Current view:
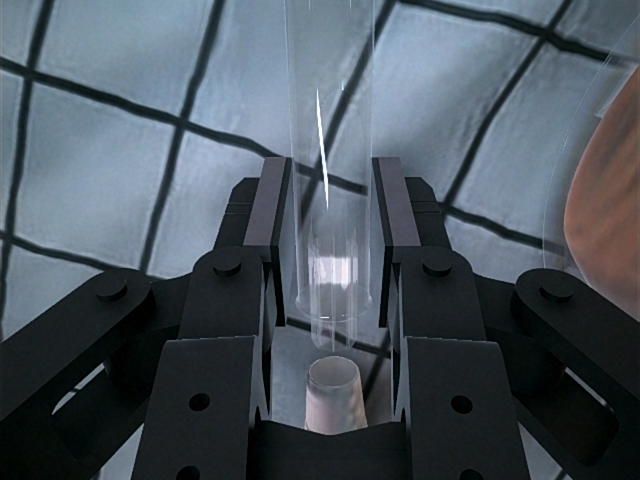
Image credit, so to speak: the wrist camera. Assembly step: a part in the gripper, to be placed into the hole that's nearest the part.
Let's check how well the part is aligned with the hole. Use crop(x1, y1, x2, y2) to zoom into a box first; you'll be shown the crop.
crop(210, 160, 450, 400)
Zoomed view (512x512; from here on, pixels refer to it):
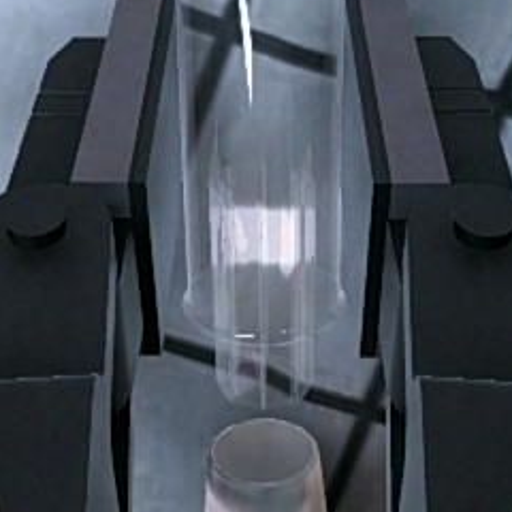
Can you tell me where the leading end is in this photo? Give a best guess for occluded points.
(265, 380)
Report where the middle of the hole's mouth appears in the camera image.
(263, 450)
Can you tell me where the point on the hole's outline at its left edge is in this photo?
(212, 452)
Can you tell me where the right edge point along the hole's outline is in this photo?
(313, 448)
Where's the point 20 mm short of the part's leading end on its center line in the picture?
(263, 248)
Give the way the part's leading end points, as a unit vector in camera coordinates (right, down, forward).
[0.02, 0.91, 0.42]
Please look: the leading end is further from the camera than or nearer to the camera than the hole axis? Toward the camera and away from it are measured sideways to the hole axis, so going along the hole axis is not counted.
further
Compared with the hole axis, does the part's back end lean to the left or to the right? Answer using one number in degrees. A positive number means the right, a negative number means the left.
+1
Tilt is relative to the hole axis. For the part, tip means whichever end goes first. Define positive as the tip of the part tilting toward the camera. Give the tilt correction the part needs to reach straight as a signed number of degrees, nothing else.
2
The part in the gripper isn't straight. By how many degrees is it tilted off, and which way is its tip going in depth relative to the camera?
2°, tip away from the camera
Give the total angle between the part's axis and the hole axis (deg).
2
